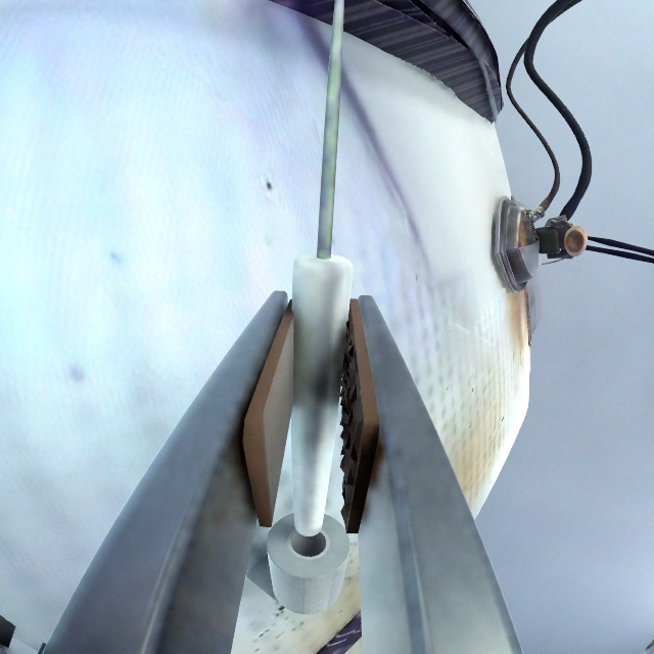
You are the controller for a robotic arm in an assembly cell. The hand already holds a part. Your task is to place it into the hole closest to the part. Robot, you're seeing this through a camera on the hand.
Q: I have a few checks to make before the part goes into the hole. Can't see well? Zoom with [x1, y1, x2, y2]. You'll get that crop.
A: [240, 430, 370, 560]
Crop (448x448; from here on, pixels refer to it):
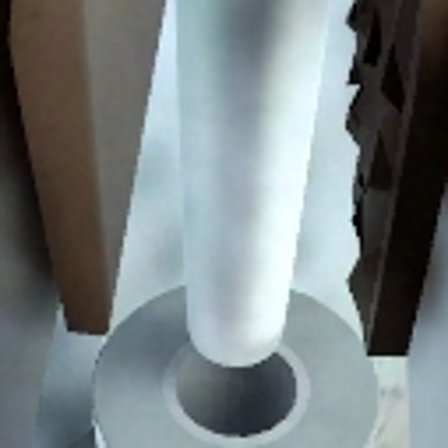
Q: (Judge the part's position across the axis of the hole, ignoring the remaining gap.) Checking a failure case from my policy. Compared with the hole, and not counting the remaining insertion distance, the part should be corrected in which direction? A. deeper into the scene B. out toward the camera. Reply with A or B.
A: B
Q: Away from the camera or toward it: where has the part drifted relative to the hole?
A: Away from it
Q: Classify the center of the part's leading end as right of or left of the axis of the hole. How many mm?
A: Left, 0.4 mm
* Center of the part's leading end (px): (235, 334)
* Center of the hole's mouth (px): (236, 386)
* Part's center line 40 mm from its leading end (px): (248, 82)
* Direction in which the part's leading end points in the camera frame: [-0.06, 0.91, 0.40]
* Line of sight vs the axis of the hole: 31 deg
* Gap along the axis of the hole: 7.4 mm
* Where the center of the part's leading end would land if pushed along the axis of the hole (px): (233, 369)
